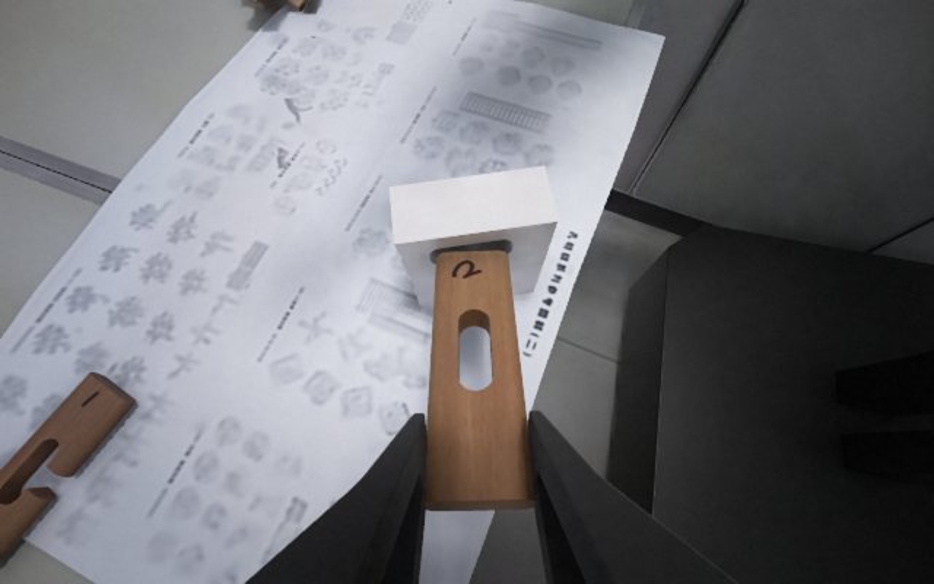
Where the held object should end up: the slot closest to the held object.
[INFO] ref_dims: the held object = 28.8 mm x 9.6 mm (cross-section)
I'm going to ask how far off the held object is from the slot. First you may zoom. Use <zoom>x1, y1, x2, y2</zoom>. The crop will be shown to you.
<zoom>250, 194, 640, 584</zoom>
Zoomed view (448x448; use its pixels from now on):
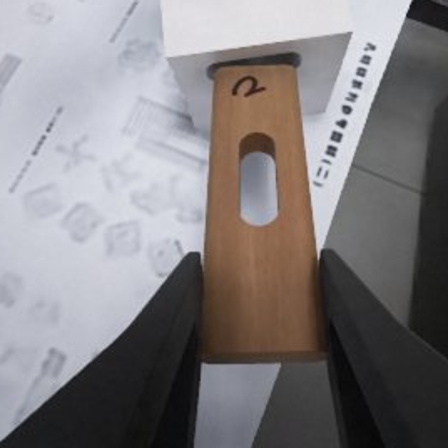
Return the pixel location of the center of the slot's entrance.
(254, 67)
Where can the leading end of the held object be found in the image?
(255, 75)
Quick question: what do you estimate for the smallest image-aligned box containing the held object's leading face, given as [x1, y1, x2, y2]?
[213, 64, 296, 86]
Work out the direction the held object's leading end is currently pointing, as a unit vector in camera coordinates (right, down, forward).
[-0.01, -0.75, 0.67]
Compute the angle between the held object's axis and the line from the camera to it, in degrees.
44
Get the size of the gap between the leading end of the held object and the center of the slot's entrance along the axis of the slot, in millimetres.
3.5
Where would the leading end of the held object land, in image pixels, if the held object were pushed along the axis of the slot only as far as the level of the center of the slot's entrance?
(253, 66)
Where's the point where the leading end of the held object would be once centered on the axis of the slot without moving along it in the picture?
(255, 76)
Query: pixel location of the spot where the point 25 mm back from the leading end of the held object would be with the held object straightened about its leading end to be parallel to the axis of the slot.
(266, 144)
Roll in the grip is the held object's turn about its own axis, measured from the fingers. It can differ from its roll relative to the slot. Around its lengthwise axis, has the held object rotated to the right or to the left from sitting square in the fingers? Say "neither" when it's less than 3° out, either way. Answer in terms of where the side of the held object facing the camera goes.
neither
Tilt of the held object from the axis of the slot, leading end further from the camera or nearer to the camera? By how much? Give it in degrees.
21° further
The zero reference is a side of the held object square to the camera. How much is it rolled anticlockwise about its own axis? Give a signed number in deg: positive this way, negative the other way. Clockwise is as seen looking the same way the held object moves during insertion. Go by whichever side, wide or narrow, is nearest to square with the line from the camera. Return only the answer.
0
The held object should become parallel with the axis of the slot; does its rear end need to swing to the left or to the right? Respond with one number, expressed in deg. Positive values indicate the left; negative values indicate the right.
-5
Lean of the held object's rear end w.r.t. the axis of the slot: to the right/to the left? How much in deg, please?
5° left
